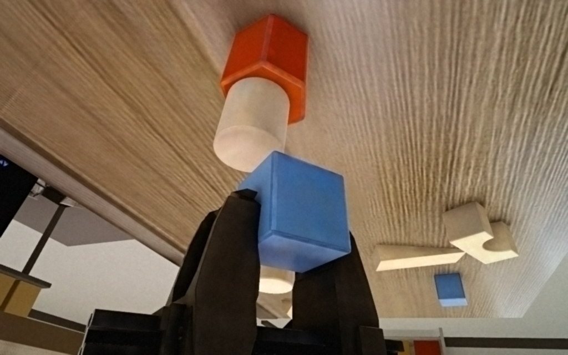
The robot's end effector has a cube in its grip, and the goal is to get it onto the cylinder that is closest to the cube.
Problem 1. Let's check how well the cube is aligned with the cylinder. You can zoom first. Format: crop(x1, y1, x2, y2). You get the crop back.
crop(160, 20, 410, 270)
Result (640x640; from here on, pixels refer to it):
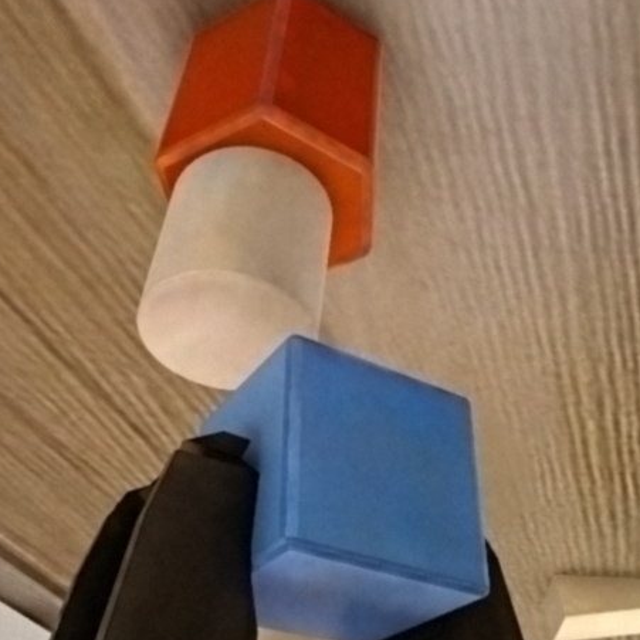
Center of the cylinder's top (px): (226, 337)
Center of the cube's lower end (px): (331, 411)
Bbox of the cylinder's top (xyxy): [135, 273, 316, 392]
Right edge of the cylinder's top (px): (316, 350)
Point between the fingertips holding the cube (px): (306, 504)
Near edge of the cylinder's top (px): (230, 273)
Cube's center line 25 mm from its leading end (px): (331, 576)
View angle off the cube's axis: 58°
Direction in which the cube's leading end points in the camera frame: [0.01, -0.85, 0.53]
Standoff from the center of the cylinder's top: 15.3 mm
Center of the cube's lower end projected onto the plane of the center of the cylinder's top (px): (338, 331)
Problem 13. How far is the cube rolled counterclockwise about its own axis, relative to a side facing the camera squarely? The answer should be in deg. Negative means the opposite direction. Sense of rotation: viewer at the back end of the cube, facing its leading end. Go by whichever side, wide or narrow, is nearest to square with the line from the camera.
-33
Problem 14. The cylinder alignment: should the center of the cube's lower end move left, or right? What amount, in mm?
Left, 17.3 mm
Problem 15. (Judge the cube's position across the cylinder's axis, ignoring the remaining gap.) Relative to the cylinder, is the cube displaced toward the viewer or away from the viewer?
Toward the viewer
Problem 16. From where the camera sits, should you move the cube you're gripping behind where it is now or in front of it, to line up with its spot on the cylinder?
Behind
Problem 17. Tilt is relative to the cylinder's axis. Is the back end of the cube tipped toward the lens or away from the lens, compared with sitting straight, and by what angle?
Away from the lens, 4°
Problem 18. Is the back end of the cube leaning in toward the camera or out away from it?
away
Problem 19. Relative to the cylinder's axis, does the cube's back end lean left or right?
Right
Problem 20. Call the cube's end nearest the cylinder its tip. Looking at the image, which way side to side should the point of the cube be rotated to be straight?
Right
